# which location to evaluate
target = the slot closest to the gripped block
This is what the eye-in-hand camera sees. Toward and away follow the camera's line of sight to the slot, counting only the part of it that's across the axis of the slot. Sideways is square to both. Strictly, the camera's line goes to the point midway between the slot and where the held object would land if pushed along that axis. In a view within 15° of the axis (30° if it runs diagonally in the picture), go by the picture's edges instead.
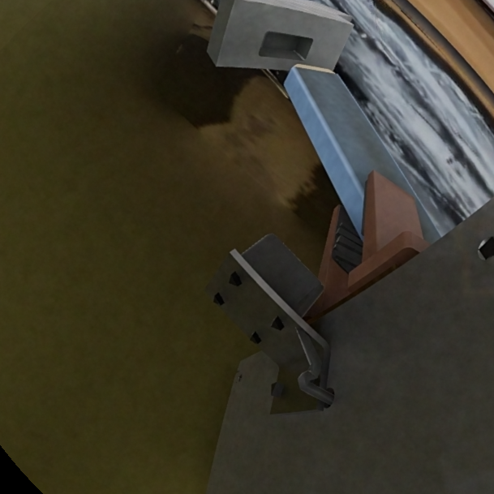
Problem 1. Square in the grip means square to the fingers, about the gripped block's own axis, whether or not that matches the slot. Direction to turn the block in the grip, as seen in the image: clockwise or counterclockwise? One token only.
clockwise
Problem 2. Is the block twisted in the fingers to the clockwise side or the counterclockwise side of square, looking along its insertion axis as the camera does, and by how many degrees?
the counterclockwise side, 9.4 degrees
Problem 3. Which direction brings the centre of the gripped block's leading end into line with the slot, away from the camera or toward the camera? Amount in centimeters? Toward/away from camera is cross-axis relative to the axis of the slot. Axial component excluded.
toward, 1.66 cm
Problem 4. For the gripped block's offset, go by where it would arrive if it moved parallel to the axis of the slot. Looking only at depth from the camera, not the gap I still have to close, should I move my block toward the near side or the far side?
Toward the near side.
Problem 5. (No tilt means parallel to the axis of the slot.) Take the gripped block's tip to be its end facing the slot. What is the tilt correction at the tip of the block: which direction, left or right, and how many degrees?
Left, 10.7°
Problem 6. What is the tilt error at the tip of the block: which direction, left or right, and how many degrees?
Right, 10.7°
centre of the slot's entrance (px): (286, 46)
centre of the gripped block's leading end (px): (309, 75)
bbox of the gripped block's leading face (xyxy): [285, 63, 332, 86]
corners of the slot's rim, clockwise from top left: (266, 30), (314, 38), (305, 61), (257, 56)
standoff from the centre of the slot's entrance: 2.02 cm
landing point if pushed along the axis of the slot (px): (295, 62)
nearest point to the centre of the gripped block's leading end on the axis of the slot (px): (300, 58)
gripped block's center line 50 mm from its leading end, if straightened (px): (351, 116)
